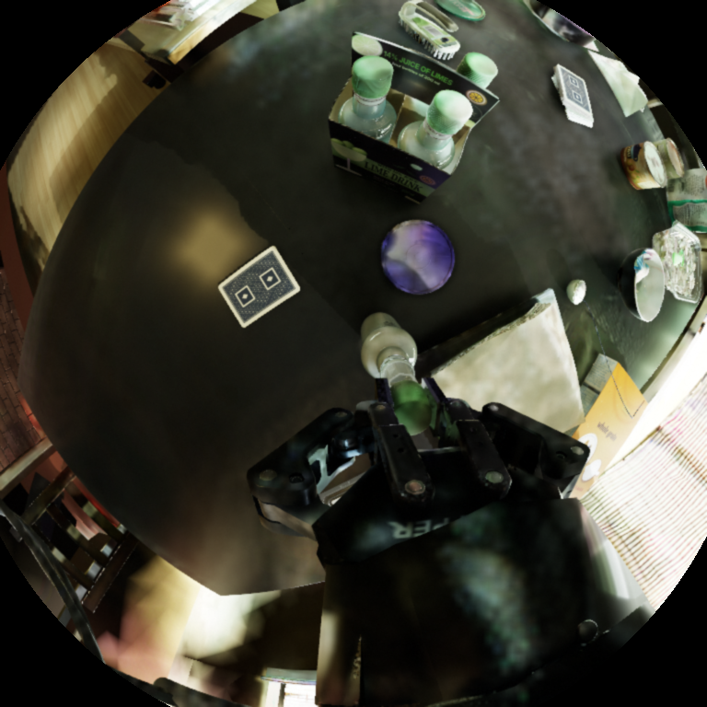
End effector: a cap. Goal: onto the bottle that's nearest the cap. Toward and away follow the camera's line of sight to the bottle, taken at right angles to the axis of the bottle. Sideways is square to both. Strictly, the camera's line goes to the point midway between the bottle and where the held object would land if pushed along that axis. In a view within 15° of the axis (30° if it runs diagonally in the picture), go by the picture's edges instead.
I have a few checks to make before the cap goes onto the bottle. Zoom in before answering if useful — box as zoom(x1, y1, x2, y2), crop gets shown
zoom(360, 340, 460, 440)
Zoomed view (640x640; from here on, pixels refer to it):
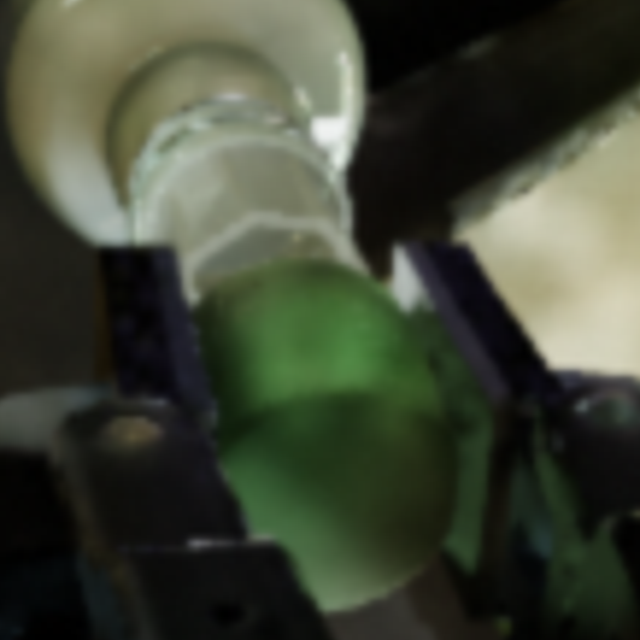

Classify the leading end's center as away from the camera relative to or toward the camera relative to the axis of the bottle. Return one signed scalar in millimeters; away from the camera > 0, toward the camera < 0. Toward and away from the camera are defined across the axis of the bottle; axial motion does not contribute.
4.7

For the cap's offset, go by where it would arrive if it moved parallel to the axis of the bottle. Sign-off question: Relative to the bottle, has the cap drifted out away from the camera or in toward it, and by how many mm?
Out away from the camera, 4.7 mm

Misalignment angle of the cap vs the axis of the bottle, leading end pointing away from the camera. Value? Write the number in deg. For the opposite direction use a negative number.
-5

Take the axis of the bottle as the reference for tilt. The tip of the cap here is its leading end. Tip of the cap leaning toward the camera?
Yes

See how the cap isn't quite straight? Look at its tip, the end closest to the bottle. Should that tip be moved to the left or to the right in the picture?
Left

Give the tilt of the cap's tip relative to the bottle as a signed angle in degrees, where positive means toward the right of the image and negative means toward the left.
+3°

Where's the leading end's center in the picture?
(289,367)

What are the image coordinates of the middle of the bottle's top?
(271,305)

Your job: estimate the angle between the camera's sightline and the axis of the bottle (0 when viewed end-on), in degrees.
27°

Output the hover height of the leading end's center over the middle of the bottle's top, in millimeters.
4.6 mm

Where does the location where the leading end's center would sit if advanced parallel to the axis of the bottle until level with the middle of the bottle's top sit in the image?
(281,346)

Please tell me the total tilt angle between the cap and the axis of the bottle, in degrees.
6°
